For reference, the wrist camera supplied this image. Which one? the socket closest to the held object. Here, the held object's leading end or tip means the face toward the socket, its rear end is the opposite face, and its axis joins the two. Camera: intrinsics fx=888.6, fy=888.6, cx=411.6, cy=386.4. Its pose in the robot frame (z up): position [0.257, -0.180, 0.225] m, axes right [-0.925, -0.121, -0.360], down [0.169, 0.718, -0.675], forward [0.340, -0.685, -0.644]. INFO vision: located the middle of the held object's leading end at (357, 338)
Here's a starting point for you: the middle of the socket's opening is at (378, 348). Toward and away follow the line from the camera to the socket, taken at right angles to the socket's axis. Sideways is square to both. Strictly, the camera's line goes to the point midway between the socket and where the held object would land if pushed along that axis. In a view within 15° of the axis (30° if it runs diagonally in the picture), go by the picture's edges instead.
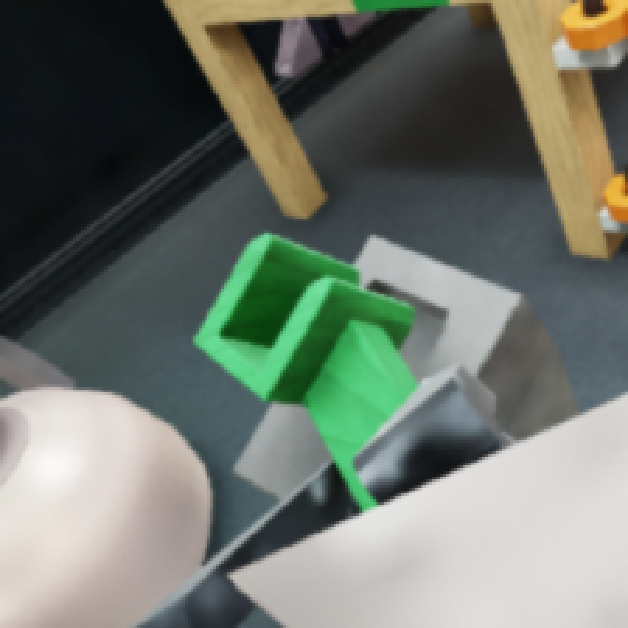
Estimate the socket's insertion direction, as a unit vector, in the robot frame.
[0.00, -0.40, -0.91]
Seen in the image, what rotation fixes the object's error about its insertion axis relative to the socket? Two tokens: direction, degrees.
anticlockwise 10
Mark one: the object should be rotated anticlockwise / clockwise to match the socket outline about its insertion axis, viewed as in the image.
anticlockwise
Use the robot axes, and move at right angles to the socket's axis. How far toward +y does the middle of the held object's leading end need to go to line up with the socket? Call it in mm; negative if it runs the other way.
-3.1
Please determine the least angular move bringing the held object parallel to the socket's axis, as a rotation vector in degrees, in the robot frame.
[14, -5, 2]
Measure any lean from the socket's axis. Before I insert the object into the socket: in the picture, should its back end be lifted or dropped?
Lifted
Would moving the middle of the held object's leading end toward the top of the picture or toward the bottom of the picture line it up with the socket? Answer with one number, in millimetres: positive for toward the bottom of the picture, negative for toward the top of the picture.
-1.5
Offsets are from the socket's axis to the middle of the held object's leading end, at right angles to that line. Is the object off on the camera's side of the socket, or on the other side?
the camera's side
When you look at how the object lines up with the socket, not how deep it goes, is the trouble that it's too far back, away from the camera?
No
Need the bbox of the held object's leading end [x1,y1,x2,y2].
[297, 265, 421, 412]
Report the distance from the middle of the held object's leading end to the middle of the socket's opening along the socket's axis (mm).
15.3
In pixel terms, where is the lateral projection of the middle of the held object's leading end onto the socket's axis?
(353, 326)
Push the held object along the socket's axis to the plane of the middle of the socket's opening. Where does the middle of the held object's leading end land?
(382, 360)
